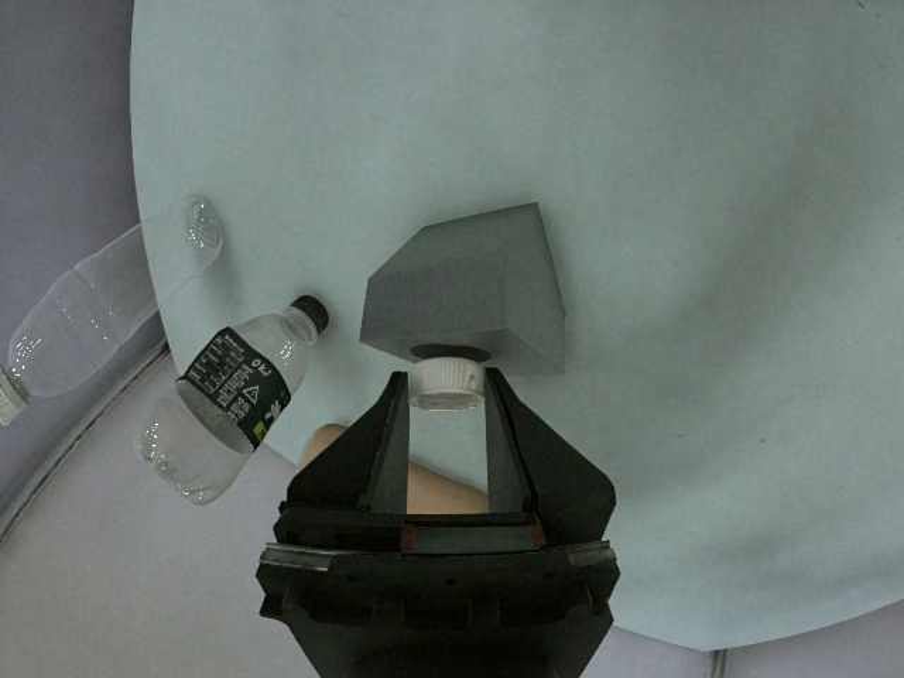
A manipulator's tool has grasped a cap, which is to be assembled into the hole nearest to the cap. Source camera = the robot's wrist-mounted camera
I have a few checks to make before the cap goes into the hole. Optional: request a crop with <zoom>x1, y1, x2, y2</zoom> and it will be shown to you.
<zoom>370, 290, 520, 440</zoom>
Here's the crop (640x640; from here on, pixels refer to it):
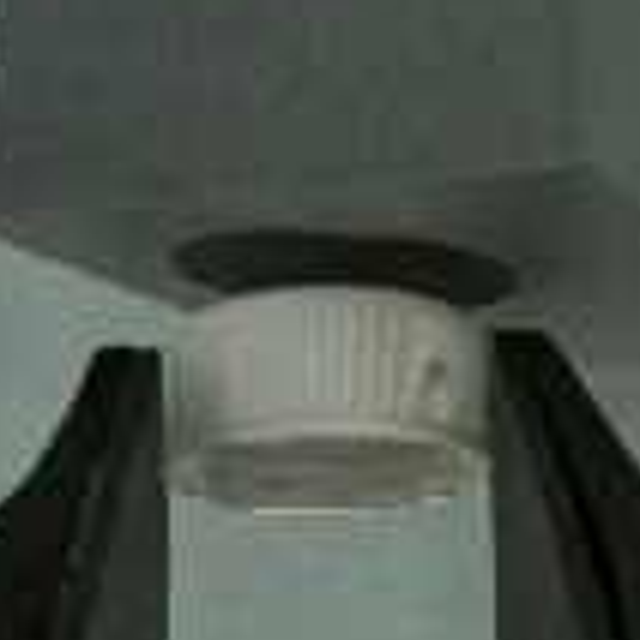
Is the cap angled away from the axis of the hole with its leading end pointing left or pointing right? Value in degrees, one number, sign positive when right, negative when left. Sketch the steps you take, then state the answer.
Leading end at x=324, y=334
10 mm back along its center line: x=326, y=435
If it were straight, that would be at x=316, y=438
The difference has a component of 9.8 px right
At about 10.79 px/mm, that's 9.8 / 10.79 = 0.9 mm
Its tail end leans asin(0.9 / 10) = 5° that way, so its leading end points left
Answer: -5
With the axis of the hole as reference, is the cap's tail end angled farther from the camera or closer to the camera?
closer
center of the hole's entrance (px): x=345, y=275
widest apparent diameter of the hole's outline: 353 px
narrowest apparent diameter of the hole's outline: 82 px
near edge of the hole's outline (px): x=349, y=230
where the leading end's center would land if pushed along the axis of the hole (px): x=329, y=273
